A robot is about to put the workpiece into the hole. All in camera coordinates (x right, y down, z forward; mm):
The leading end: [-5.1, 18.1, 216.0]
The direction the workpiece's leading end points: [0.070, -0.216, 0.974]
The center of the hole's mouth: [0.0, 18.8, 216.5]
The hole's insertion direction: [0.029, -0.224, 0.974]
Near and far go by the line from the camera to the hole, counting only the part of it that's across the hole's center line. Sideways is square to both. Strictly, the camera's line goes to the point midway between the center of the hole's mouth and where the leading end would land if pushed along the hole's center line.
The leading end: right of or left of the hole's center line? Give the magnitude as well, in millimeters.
left, 5 mm

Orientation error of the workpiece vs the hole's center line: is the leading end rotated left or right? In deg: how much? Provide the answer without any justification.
right, 2°

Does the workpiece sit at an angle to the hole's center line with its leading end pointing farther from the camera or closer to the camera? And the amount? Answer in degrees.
0°

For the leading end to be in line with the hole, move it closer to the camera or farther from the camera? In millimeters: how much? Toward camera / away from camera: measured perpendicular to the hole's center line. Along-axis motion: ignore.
0 mm
